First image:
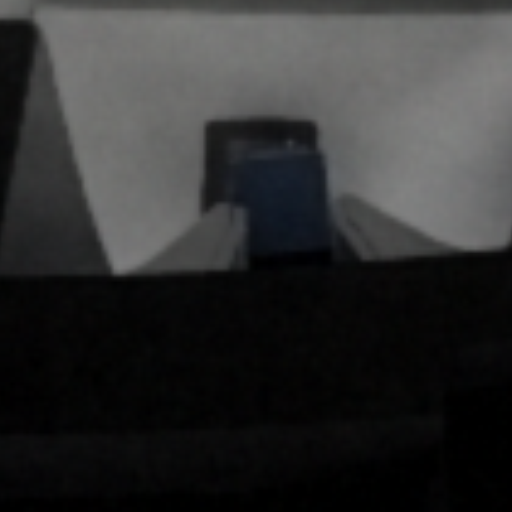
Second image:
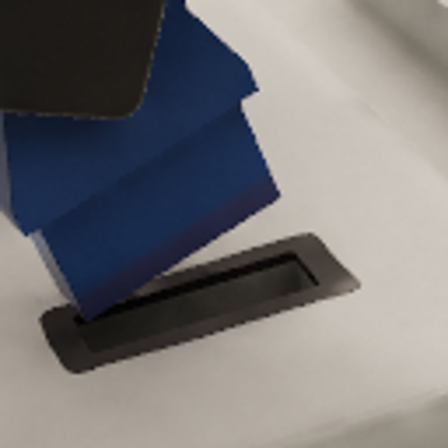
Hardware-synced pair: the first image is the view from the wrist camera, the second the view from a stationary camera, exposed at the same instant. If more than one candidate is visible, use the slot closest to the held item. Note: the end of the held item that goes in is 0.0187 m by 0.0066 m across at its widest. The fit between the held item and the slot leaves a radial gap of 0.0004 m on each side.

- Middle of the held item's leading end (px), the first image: (286, 227)
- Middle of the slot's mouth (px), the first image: (258, 214)
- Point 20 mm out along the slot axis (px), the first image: (266, 303)
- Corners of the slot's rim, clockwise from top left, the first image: (226, 138), (295, 138), (288, 287), (221, 286)
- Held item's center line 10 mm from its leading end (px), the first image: (288, 251)
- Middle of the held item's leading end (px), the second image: (169, 245)
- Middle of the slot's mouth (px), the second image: (195, 301)
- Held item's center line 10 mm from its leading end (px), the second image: (119, 142)
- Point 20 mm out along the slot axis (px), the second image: (145, 66)
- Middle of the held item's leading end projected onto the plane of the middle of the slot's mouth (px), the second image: (179, 289)
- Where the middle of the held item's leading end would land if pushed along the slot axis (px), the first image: (284, 210)
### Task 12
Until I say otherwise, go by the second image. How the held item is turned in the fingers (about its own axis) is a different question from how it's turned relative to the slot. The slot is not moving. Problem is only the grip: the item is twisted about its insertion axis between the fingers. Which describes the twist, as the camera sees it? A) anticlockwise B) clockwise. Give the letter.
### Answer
A
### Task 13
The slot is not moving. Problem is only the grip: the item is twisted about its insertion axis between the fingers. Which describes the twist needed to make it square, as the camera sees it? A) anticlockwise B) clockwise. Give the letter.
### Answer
B
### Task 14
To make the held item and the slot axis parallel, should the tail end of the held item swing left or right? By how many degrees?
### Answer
12.5° right
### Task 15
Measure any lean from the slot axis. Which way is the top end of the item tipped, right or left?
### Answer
It's tipped left.
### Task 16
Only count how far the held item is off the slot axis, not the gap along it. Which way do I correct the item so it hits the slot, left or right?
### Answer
right
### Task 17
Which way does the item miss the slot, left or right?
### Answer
left
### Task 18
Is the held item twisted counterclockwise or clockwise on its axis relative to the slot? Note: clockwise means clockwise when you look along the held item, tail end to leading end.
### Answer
Counterclockwise
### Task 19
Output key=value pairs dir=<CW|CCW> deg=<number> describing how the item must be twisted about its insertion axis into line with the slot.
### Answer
dir=CW deg=8.2
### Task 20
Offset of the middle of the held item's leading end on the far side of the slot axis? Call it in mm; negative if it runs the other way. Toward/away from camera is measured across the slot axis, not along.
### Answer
2.7
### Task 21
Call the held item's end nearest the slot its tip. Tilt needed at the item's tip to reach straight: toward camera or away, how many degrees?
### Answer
Toward, 4.5°
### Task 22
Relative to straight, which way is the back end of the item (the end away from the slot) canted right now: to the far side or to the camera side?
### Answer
Camera side
